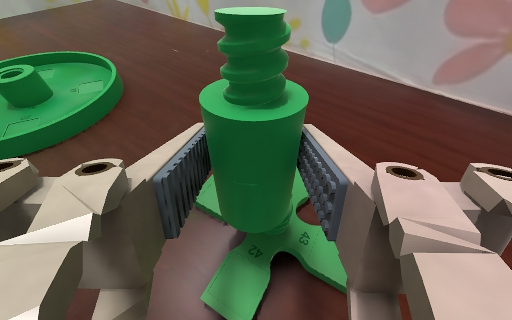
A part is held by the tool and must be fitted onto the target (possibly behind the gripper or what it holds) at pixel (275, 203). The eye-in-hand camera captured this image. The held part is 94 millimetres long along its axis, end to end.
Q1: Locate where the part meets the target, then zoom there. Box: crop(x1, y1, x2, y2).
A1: crop(150, 90, 330, 270)
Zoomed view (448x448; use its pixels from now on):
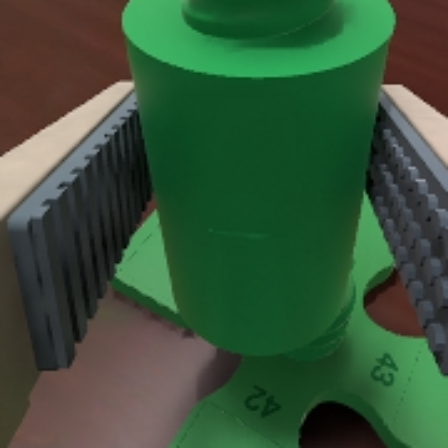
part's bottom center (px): (259, 275)
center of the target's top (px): (312, 282)
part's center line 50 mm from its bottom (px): (258, 100)
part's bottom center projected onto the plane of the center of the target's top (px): (258, 298)
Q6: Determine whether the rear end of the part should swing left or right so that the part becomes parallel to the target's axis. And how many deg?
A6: right, 2°
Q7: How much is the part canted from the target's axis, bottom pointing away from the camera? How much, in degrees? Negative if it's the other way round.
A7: -8
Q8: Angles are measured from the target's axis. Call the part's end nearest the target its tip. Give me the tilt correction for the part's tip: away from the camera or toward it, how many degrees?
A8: Away from the camera, 8°
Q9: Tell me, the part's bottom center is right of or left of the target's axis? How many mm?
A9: left, 13.4 mm
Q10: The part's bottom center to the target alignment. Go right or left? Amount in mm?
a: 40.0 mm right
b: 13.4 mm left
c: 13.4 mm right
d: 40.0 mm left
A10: c
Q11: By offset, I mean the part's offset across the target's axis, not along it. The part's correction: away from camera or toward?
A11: Away from the camera.
